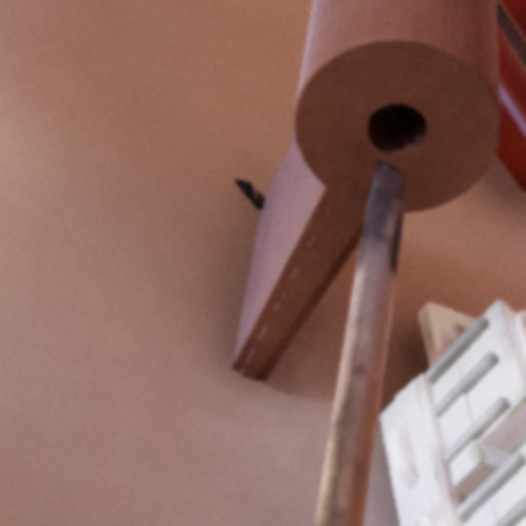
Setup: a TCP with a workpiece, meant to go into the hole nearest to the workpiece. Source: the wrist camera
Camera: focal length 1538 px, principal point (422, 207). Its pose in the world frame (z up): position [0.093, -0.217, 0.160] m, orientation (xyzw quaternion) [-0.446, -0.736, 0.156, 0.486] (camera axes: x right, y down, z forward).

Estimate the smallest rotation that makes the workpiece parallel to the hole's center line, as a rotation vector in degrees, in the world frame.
[1, -7, -1]
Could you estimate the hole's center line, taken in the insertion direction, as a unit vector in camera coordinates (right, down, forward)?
[0.02, -0.57, 0.82]
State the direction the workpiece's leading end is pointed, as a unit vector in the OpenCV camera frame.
[0.08, -0.66, 0.75]
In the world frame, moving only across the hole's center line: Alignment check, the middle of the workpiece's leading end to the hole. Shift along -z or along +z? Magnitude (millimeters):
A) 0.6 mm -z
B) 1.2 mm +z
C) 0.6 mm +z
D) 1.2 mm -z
C
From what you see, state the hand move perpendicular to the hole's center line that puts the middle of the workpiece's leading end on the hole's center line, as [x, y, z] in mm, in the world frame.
[0.0, 0.1, 0.6]
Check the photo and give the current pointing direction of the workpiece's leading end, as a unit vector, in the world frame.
[-0.98, -0.15, 0.12]
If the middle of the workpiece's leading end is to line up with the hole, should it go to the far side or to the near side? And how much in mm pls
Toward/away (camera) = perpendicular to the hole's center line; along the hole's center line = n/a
near side, 0.5 mm
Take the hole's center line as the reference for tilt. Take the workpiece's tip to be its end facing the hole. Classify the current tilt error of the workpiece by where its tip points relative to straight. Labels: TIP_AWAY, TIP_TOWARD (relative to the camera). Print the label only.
TIP_TOWARD
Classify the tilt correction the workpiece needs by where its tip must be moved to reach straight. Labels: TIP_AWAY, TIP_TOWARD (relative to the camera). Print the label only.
TIP_AWAY
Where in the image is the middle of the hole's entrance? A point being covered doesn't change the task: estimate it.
(397, 129)
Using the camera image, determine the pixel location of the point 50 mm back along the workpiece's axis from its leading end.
(345, 483)
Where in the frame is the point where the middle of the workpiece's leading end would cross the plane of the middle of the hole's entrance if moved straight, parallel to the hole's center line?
(394, 132)
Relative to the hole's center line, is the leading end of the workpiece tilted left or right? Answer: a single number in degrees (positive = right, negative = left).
+3
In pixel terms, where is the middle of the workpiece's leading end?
(392, 167)
